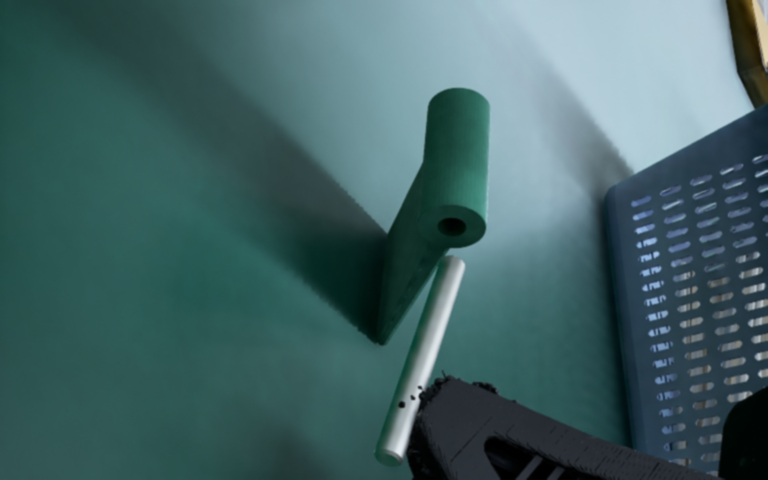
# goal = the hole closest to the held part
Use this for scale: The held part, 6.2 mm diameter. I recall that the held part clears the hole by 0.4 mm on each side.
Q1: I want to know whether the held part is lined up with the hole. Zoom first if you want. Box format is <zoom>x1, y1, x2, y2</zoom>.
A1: <zoom>330, 170, 530, 370</zoom>
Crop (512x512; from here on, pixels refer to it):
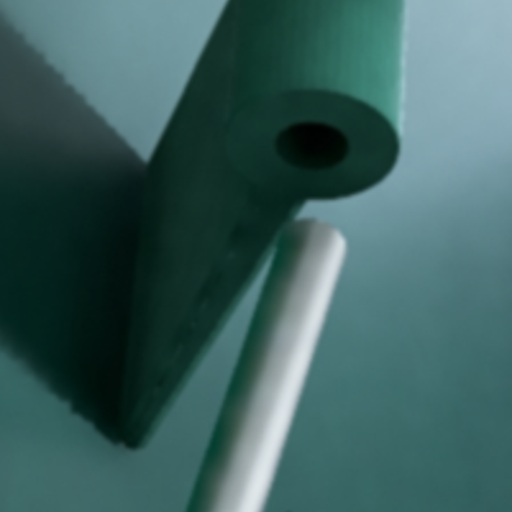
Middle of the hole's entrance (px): [312, 146]
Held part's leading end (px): [315, 236]
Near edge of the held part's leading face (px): [317, 214]
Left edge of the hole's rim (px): [274, 143]
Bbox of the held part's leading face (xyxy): [283, 214, 347, 259]
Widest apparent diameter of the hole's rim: 75 px
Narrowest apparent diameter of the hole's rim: 47 px
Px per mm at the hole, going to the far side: 6.9
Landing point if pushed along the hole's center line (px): [319, 173]
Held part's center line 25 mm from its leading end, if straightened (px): [301, 465]
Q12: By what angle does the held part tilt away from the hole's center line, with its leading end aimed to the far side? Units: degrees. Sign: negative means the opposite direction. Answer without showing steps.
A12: 3
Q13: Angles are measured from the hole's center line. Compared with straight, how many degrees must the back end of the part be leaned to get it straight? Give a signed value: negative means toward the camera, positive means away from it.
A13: +3°
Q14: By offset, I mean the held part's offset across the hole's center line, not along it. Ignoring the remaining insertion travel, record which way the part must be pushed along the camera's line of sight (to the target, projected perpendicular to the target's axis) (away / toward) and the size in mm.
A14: Toward, 4.0 mm
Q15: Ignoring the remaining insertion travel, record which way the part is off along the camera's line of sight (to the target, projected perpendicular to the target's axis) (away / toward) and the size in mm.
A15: Away, 4.0 mm
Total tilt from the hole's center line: 12°
